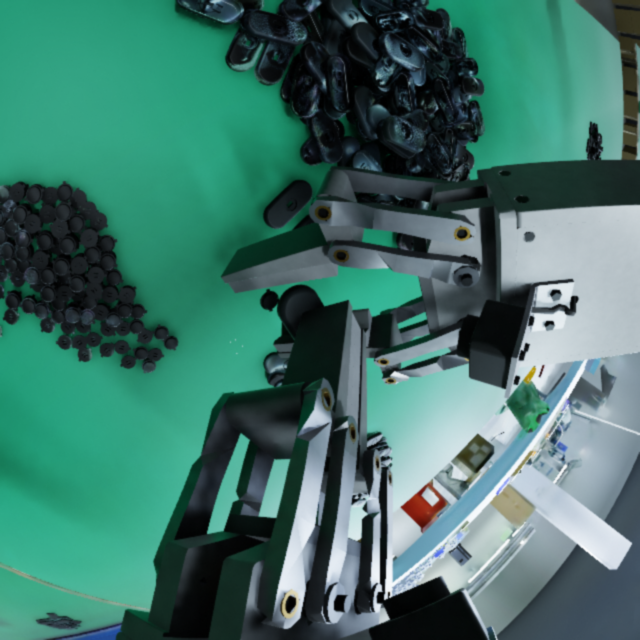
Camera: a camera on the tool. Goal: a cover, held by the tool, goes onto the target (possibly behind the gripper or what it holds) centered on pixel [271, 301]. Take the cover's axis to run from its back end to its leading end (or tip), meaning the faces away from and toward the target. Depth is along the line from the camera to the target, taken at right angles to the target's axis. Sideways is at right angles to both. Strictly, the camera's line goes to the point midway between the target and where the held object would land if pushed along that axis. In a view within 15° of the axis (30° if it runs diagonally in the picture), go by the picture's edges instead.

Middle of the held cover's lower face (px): [308, 324]
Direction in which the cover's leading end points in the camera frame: [-0.49, -0.38, 0.78]
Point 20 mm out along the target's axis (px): [287, 316]
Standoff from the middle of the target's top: 34.8 mm
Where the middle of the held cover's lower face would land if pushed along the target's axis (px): [277, 297]

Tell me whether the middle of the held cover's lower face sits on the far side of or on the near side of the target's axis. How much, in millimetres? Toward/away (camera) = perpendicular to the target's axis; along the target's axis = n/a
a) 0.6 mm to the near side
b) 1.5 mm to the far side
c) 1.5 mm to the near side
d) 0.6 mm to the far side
b

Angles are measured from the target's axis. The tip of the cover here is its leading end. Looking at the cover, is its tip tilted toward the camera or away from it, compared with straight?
away

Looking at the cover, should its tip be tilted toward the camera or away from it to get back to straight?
toward
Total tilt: 5 degrees
